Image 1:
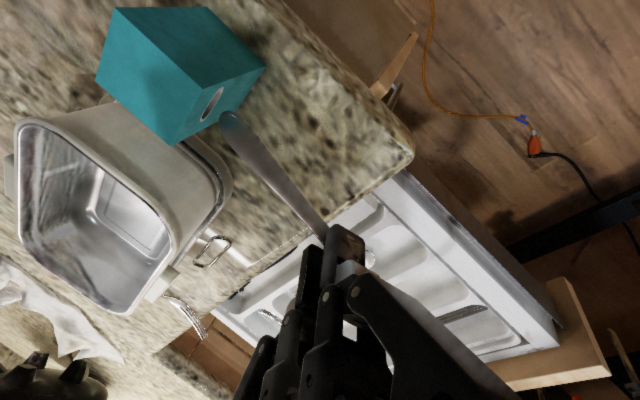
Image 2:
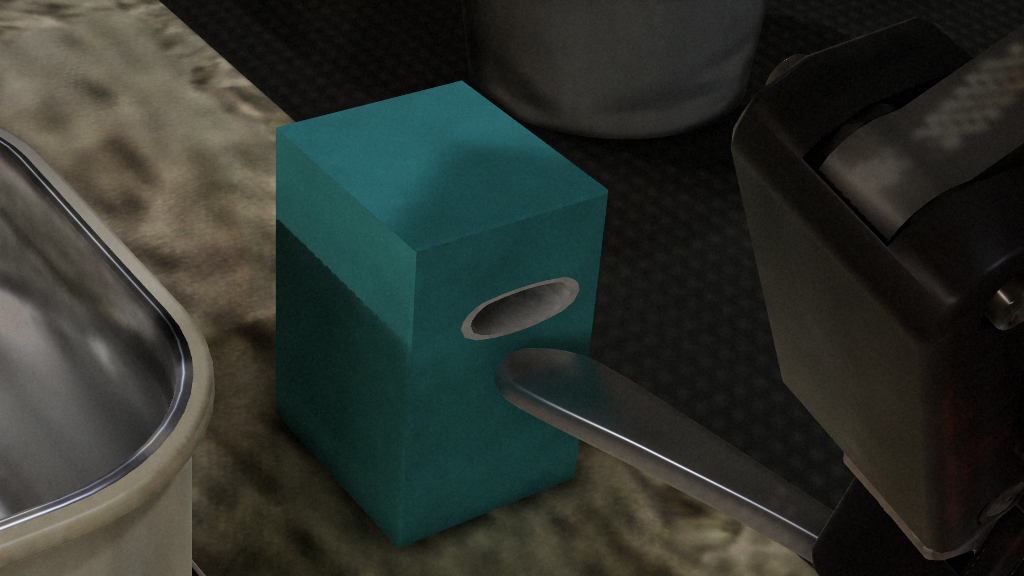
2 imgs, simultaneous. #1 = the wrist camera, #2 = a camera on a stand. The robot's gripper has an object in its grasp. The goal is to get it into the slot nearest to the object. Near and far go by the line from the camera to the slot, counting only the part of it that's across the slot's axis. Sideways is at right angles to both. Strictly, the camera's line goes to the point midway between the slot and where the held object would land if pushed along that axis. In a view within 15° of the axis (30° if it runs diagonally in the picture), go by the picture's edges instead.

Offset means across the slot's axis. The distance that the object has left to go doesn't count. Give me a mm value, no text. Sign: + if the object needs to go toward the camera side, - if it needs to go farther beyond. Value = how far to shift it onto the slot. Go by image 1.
7.8
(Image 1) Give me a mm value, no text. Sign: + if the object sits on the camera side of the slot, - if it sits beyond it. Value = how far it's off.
-7.8
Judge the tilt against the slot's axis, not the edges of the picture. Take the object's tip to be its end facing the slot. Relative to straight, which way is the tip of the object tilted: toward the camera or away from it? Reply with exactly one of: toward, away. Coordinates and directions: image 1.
away
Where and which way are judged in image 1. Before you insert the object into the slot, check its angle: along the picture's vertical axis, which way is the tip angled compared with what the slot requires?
Up
